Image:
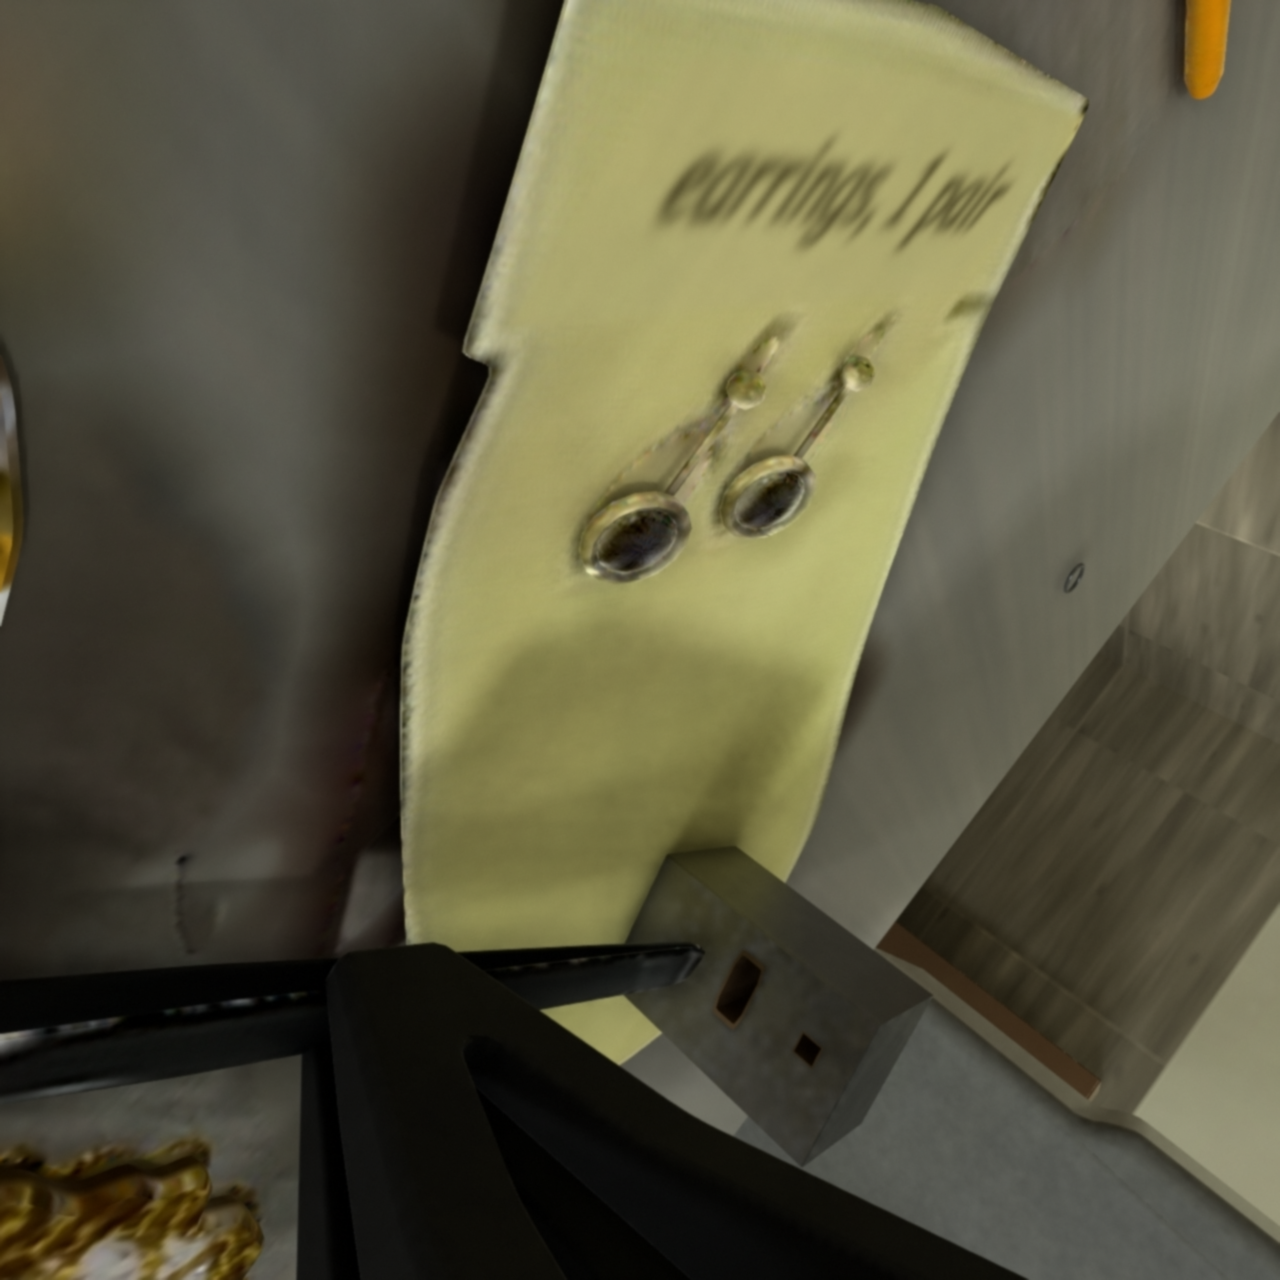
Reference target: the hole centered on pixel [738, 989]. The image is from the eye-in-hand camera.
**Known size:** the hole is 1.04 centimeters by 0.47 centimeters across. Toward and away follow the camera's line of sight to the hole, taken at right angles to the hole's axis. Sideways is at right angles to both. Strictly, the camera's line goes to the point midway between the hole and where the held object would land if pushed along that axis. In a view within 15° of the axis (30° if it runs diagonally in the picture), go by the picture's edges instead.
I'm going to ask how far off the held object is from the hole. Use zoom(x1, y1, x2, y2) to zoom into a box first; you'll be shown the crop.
zoom(610, 800, 880, 1070)
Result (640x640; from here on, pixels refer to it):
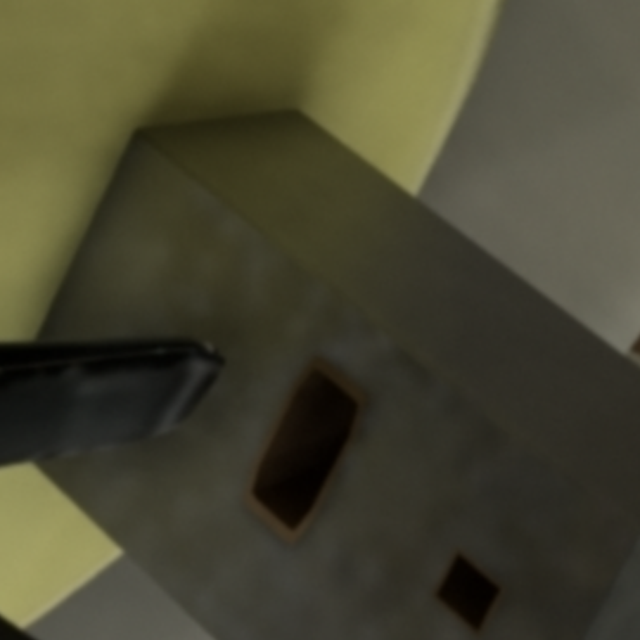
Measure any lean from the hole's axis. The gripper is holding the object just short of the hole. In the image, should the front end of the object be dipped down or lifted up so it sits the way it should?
up
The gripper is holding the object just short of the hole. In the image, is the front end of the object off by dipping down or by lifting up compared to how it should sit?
down
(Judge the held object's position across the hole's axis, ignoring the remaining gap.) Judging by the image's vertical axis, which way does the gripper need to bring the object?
Down
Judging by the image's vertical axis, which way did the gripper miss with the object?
Up
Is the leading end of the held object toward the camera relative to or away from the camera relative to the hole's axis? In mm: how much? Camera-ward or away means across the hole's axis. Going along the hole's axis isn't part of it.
Away, 3 mm
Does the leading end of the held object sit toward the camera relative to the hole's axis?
No
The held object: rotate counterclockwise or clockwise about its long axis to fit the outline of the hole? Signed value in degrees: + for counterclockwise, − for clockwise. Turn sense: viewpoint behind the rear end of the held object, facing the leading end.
8
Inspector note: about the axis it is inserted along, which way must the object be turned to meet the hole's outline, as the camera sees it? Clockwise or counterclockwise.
counterclockwise
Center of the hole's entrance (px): (304, 449)
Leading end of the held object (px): (195, 385)
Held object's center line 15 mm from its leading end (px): (55, 401)
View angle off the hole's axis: 34°
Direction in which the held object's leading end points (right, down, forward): [0.61, 0.20, 0.77]
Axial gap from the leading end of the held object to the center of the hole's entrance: 5 mm
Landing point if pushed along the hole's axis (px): (239, 371)
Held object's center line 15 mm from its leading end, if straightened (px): (56, 429)
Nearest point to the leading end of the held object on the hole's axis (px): (260, 466)
